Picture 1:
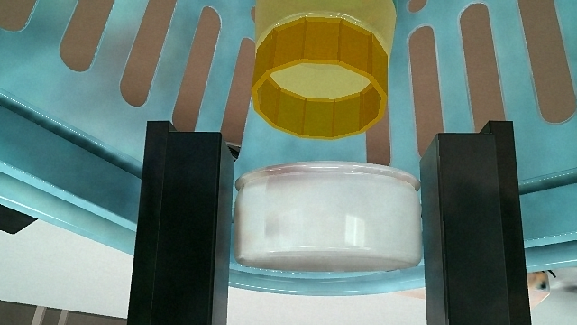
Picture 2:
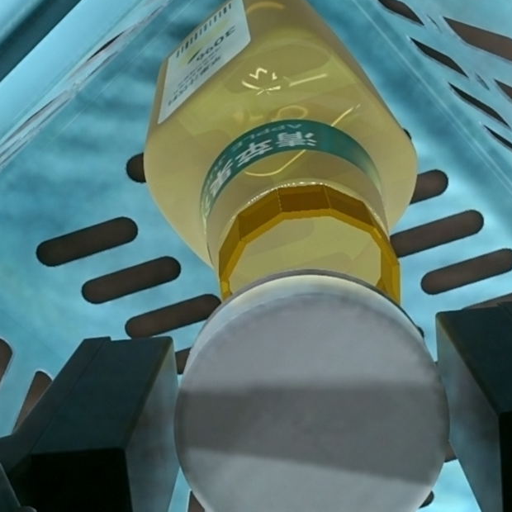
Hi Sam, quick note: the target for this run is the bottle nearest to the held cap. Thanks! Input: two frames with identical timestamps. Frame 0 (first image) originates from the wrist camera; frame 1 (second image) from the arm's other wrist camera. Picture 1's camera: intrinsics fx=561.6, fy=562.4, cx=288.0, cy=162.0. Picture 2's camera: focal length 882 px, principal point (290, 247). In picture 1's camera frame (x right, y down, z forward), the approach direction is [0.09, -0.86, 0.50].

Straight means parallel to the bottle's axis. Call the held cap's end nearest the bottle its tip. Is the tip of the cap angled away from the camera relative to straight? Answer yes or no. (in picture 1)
no
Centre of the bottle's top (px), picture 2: (311, 293)
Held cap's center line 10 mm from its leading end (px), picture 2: (310, 413)

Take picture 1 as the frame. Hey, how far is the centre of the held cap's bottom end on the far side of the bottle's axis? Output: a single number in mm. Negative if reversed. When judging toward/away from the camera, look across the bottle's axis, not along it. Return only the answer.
-4

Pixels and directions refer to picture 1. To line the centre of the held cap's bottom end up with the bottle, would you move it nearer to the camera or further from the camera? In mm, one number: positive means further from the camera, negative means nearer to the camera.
+4
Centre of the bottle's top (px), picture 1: (318, 103)
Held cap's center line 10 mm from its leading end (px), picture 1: (326, 231)
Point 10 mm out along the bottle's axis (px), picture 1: (315, 138)
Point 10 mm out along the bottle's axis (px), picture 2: (317, 320)
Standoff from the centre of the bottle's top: 24 mm

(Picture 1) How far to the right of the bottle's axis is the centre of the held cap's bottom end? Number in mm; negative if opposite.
+3
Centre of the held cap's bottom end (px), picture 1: (326, 184)

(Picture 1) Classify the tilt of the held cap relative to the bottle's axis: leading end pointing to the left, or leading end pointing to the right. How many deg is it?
3.6° left

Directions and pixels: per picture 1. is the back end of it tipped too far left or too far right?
right
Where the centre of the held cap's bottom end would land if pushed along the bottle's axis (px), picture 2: (295, 317)
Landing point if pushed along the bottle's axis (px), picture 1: (332, 93)
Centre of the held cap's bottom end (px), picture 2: (309, 391)

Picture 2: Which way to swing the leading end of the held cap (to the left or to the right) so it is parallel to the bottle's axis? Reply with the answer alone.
Left

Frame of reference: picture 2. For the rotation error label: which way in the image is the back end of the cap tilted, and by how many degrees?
Left, 1.7°
